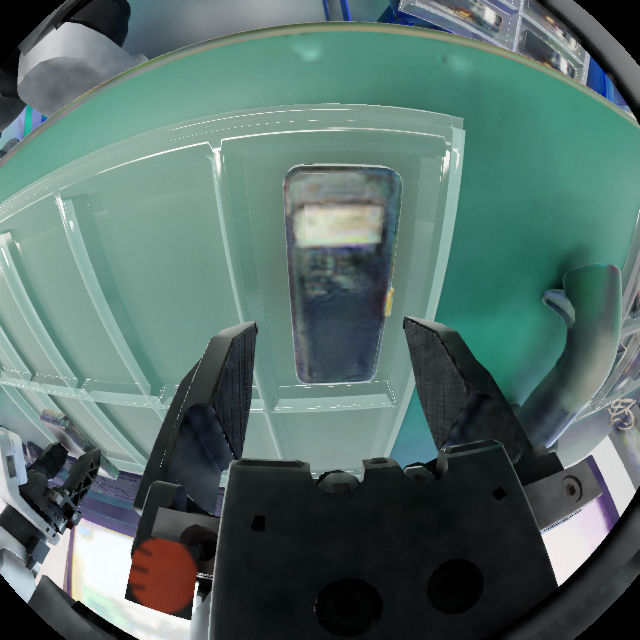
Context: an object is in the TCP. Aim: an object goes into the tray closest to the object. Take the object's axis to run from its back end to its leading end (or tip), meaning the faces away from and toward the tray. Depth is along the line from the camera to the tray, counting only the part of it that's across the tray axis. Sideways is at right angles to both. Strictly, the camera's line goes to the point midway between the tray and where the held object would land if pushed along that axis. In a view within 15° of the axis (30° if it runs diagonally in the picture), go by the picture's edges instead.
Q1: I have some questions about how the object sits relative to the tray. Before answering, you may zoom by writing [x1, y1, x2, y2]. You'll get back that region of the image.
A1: [0, 330, 200, 530]
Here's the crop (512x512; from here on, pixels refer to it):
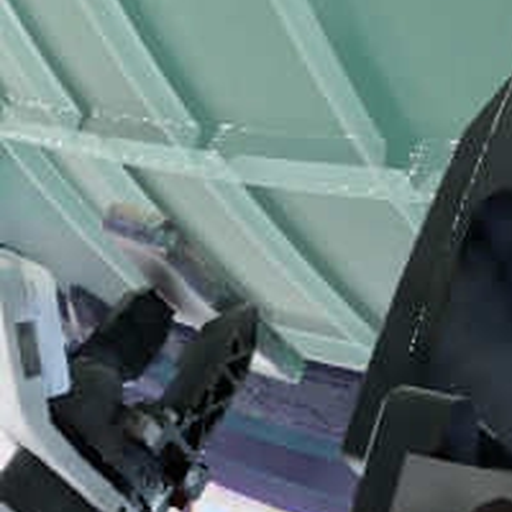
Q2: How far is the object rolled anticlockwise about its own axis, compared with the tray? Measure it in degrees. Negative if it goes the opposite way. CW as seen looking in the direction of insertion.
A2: -2
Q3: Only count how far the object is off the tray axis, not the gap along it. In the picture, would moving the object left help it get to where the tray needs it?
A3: No
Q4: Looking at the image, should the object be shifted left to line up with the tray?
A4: No
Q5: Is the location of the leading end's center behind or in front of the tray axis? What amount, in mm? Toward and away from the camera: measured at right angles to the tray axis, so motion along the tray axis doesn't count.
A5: Unclear from this view: probably between 3.0 mm behind and 20.0 mm behind. I'd look again from closer, or from another side.
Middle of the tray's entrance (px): [235, 278]
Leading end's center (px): [213, 287]
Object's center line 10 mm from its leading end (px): [204, 306]
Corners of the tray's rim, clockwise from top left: [82, 155], [199, 177], [384, 370], [262, 342]
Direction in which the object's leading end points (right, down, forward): [-0.02, -0.58, 0.81]
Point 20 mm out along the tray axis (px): [219, 317]
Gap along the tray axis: 7.0 mm
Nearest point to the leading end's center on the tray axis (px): [229, 291]
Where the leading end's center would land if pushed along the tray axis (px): [218, 274]
